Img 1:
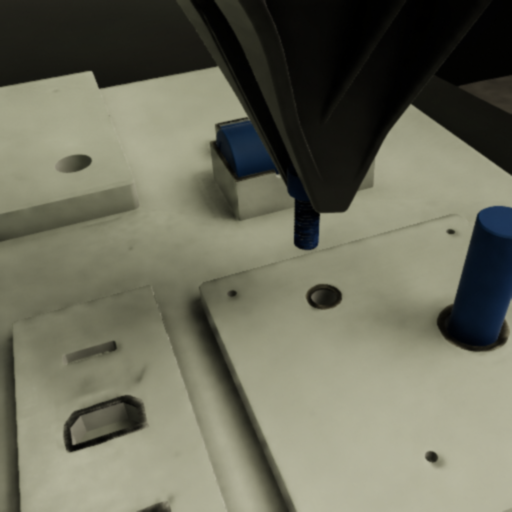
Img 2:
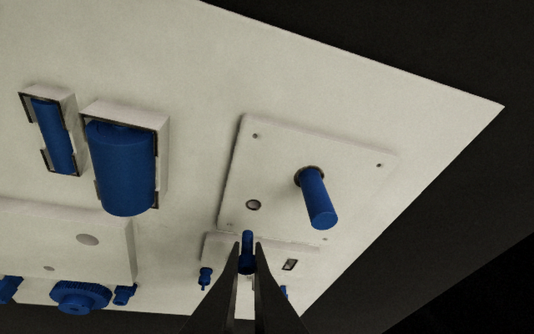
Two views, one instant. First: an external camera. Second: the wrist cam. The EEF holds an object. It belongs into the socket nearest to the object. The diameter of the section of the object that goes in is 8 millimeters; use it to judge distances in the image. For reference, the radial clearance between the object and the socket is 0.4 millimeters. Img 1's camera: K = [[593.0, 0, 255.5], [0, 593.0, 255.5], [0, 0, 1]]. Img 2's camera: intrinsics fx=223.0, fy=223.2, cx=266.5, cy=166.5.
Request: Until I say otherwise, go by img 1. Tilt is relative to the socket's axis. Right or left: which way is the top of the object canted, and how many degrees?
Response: Right, 2 degrees
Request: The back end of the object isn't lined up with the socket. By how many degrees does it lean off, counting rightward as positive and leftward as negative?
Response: +2°
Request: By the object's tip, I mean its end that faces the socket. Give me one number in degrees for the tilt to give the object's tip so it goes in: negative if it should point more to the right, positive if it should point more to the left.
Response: -2°
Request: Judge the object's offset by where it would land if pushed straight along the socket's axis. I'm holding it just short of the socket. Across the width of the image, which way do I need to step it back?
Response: To the right.
